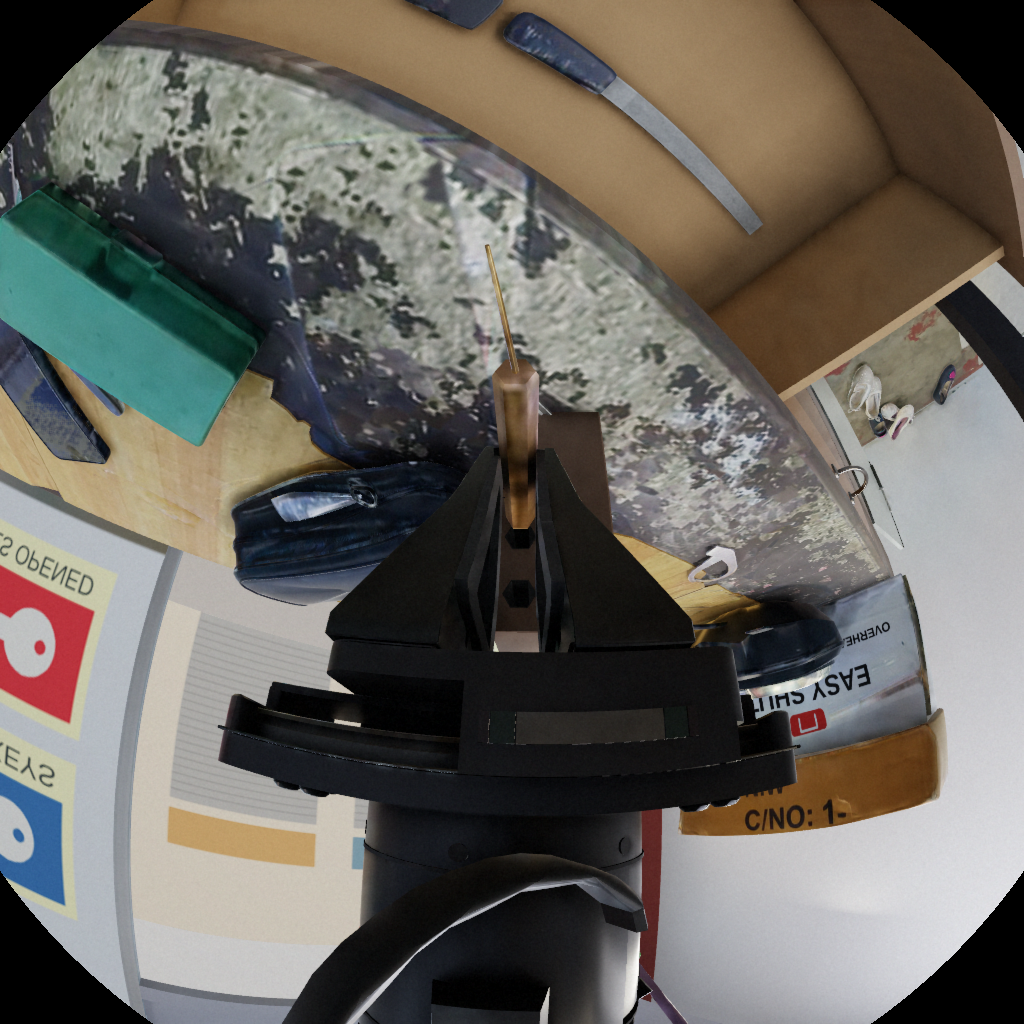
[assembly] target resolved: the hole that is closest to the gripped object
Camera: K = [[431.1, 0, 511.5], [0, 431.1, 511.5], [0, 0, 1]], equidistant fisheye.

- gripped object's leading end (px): (520, 518)
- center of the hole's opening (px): (520, 536)
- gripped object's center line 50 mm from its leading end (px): (516, 441)
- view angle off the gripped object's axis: 26.1°
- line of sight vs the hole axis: 28.4°
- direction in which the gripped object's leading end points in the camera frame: [0.04, 0.45, 0.89]
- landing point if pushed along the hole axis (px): (521, 531)
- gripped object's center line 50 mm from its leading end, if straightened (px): (513, 431)

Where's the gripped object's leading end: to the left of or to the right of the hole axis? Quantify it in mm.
right, 0.5 mm

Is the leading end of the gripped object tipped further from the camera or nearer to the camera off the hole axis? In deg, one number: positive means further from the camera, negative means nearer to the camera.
4.6

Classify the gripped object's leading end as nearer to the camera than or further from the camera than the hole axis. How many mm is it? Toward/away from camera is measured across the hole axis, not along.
further, 2.4 mm

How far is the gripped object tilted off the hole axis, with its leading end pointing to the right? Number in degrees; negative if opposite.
-0.8

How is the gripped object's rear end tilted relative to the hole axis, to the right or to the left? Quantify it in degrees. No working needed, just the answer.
right, 0.8°
